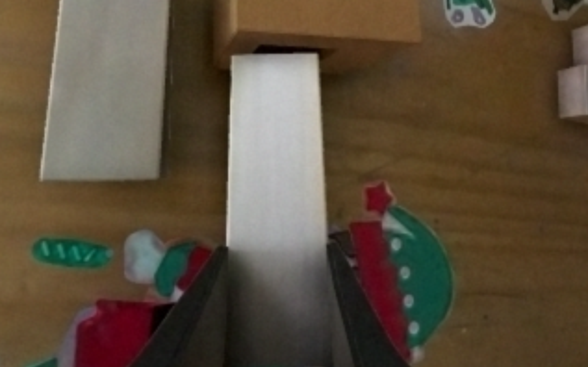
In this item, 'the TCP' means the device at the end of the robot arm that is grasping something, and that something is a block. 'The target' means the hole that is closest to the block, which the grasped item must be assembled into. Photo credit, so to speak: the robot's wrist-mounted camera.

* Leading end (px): [275, 62]
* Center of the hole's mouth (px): [293, 53]
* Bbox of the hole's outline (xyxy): [248, 44, 340, 60]
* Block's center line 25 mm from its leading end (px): [276, 146]
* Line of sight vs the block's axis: 68 degrees
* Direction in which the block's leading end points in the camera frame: [-0.03, -0.94, 0.34]
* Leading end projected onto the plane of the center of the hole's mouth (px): [275, 46]
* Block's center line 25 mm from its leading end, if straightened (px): [277, 147]
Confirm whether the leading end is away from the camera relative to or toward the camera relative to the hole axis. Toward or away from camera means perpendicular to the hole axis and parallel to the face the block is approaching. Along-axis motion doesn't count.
Toward
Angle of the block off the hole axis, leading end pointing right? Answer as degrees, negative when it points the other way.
0
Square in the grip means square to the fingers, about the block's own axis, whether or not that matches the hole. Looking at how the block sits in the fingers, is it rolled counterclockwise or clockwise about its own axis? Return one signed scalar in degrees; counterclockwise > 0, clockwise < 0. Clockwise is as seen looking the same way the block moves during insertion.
-1
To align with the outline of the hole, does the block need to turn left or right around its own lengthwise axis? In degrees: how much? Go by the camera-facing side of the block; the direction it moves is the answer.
Right, 17 degrees
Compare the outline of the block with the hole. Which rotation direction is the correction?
Clockwise
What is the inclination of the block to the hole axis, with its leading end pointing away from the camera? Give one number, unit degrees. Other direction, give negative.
+9
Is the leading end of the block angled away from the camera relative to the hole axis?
Yes
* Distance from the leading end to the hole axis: 10.4 mm
